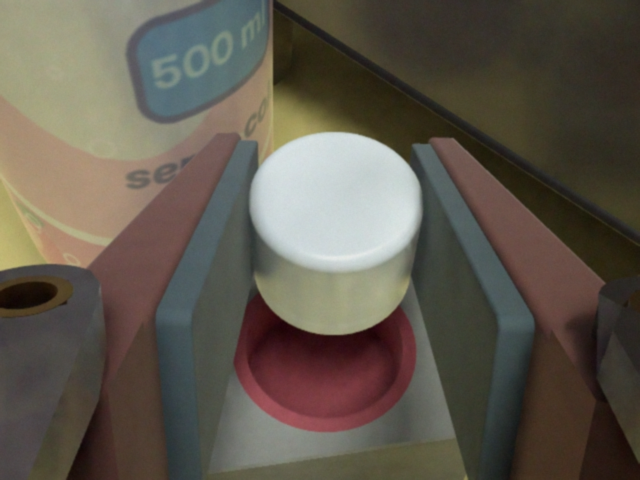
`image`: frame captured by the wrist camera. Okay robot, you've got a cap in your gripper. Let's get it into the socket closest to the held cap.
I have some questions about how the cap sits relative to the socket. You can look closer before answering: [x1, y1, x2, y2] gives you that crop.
[130, 90, 520, 480]
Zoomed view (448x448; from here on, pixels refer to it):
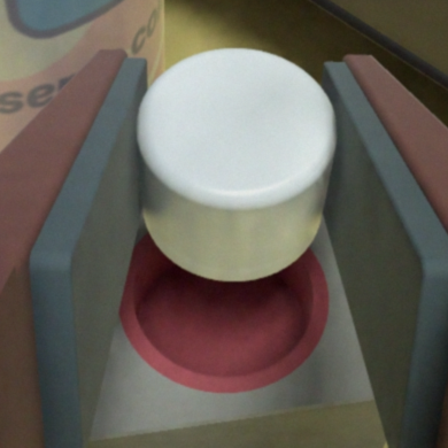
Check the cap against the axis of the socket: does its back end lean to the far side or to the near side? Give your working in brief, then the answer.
If it were straight, the cap would be seen about 37° from end-on
It's seen about 32° from end-on
Its back end leans 37 - 32 = 5° to the near side, so its lower end points to the far side
=> Near side
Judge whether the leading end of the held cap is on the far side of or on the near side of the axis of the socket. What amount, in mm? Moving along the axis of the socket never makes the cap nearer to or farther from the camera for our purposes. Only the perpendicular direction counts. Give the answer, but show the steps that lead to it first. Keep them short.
Lower end at [232, 201], socket at [223, 291]
Gap along the axis ≈ 23.3 mm
Pushed straight in, it lands at [225, 282]
Its miss has a component of 8.9 px to the far side
Scale that way ≈ 5.1 px/mm
Offset = 8.9 / 5.1 = 1.7 mm
=> 1.7 mm to the far side
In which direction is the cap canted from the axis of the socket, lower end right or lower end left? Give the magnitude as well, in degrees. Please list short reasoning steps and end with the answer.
Lower end at [232, 201]
20 mm back along its center line: [236, 116]
If it were straight, that would be at [240, 107]
The difference has a component of 2.3 px left
At about 7.92 px/mm, that's 2.3 / 7.92 = 0.3 mm
Its back end leans asin(0.3 / 20) = 1° that way, so its lower end points right
=> 1° right
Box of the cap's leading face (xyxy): [142, 131, 321, 282]
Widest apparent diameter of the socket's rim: 180 px
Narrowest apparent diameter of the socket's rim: 158 px
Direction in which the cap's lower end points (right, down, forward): [-0.01, 0.57, 0.82]
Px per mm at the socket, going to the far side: 5.1
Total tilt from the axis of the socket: 4°
